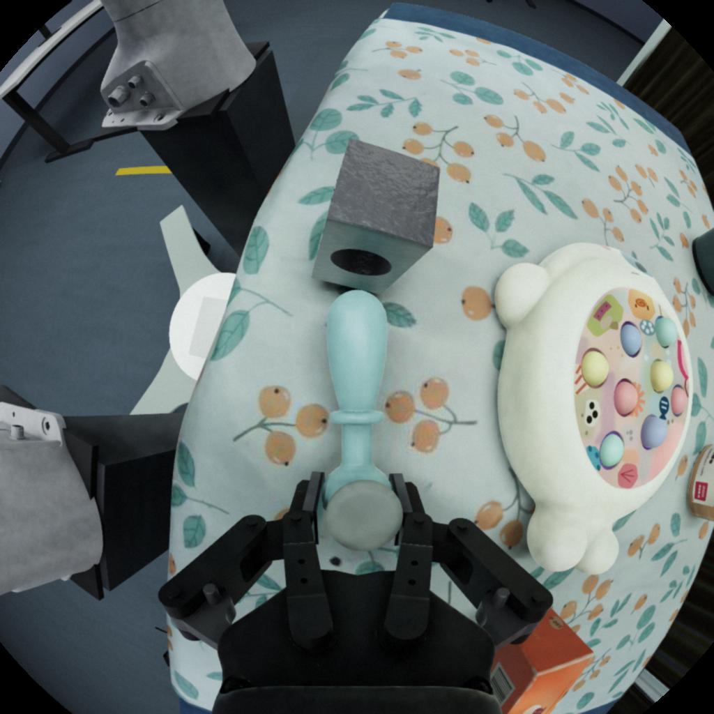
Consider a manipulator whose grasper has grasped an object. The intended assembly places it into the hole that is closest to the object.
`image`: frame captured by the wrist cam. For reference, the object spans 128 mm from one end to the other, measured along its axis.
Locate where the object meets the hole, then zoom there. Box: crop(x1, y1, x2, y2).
crop(200, 180, 540, 520)
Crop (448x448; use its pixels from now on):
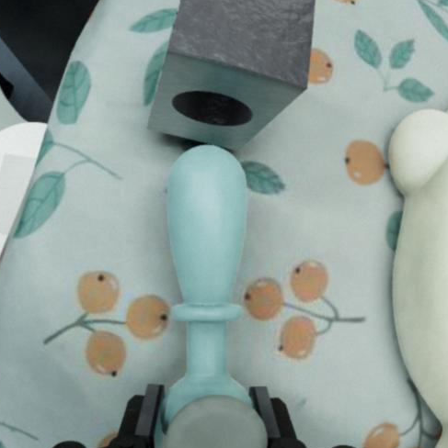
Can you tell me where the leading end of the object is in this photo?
x=207, y=146
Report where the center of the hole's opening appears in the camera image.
x=212, y=109
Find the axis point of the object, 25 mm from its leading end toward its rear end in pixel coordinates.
x=206, y=205
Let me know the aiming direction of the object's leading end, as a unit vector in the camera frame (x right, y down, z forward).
[0.01, -0.99, 0.13]
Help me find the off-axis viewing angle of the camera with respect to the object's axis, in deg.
71
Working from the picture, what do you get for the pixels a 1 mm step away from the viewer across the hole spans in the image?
1.0
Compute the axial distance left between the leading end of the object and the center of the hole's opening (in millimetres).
13.1
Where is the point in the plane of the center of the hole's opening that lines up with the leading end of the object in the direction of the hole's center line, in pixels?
x=212, y=118
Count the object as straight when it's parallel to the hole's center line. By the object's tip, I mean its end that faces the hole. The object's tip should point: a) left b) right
b
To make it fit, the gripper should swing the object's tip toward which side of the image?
Right
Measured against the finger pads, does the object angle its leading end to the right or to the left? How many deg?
1 deg left
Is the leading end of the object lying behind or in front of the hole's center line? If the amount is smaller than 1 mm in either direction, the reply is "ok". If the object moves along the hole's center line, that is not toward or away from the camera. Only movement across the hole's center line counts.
Behind
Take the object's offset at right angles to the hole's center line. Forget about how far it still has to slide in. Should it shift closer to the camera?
Yes
